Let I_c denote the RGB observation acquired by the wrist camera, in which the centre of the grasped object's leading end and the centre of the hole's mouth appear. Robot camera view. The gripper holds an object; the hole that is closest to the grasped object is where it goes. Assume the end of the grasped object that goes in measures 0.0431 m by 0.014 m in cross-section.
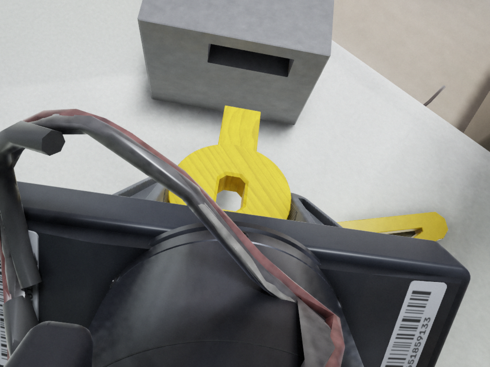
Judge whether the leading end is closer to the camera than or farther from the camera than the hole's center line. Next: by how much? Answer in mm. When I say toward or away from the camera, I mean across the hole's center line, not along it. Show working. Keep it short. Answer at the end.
Leading end at [241, 118], hole at [249, 61]
Gap along the axis ≈ 33.5 mm
Pushed straight in, it lands at [249, 63]
Its miss has a component of 2.8 px farther from the camera
Scale that way ≈ 1.18 px/mm
Offset = 2.8 / 1.18 = 2.4 mm
Answer: Farther, 2.4 mm

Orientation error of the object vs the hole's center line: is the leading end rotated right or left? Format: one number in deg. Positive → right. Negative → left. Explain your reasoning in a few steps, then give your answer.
Leading end at [241, 118]
50 mm back along its center line: [229, 200]
If it were straight, that would be at [227, 211]
The difference has a component of 0.4 px right
At about 2.22 px/mm, that's 0.4 / 2.22 = 0.2 mm
Its rear end leans asin(0.2 / 50) = 0° that way
Answer: 0

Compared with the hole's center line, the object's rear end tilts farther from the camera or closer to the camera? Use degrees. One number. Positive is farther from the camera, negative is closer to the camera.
-15

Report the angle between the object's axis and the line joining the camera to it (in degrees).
46 degrees

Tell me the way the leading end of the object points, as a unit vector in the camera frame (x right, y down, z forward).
[0.10, -0.81, 0.58]

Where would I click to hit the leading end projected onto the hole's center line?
[241, 115]
